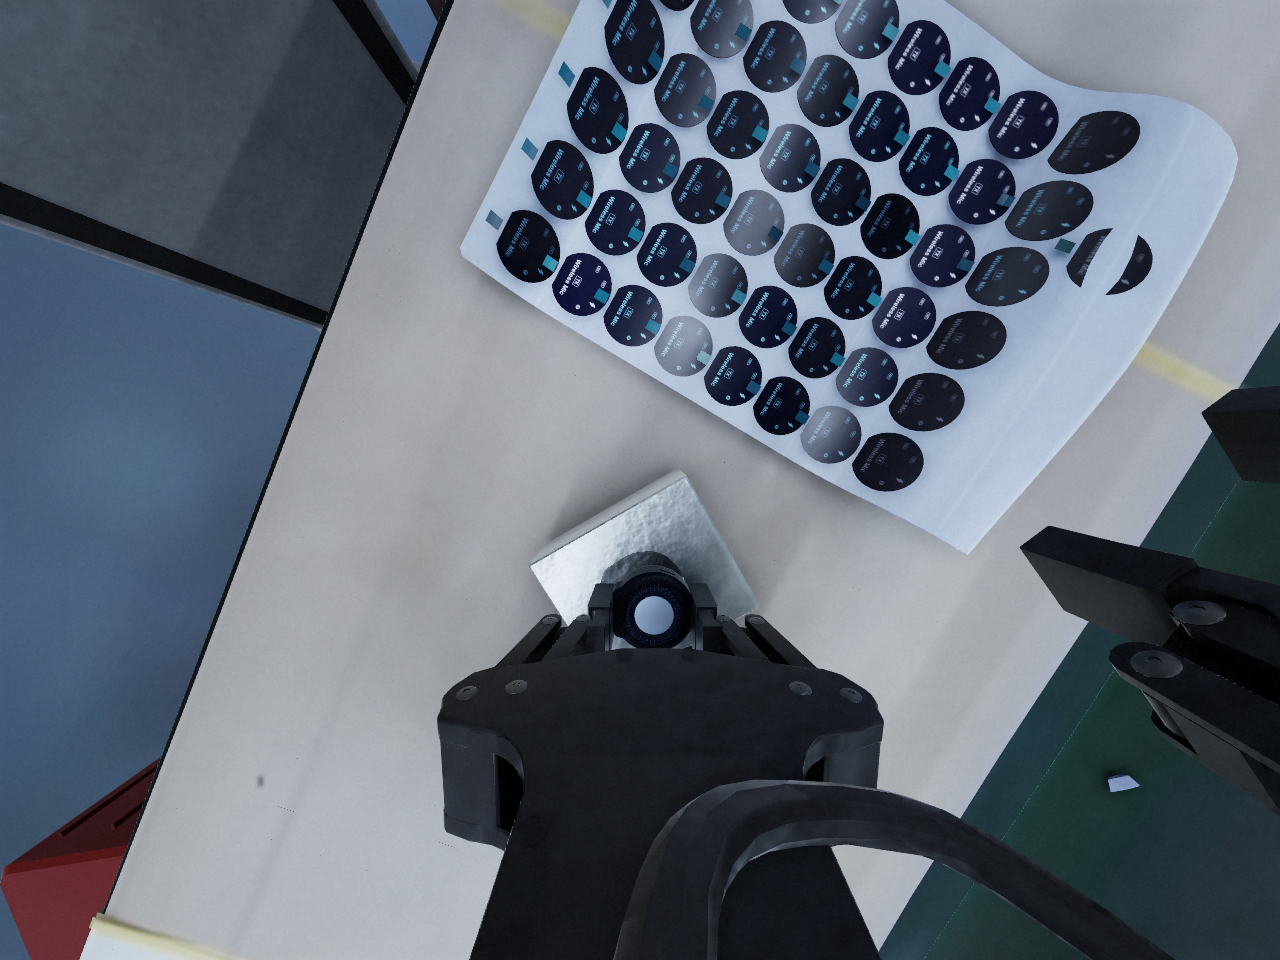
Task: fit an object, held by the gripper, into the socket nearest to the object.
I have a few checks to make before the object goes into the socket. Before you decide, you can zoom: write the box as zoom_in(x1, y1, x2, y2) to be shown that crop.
zoom_in(560, 500, 760, 700)
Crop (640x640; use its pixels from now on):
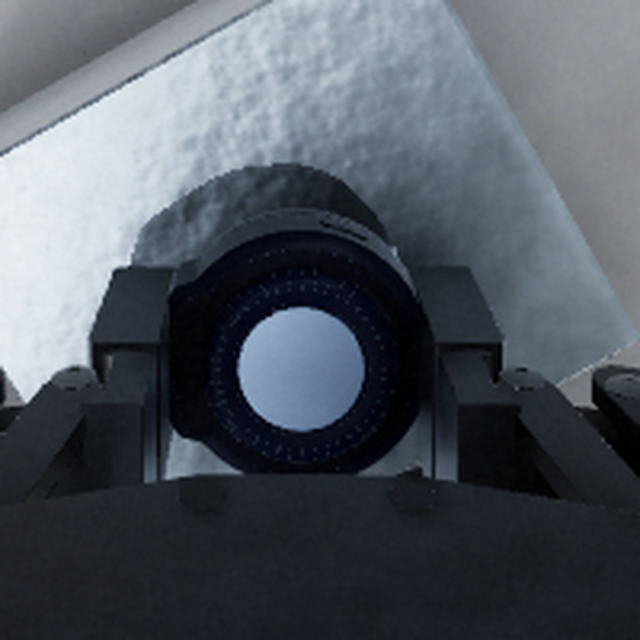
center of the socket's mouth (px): (264, 290)
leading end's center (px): (290, 328)
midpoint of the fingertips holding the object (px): (291, 346)
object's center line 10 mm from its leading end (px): (292, 361)
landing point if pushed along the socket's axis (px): (289, 315)
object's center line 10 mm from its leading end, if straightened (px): (294, 367)
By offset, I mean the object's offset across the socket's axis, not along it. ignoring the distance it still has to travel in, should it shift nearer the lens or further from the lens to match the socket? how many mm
nearer the lens, 3.4 mm
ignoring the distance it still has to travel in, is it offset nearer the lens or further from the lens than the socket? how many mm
further from the lens, 3.4 mm
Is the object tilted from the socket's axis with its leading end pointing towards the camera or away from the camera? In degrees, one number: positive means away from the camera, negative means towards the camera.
3
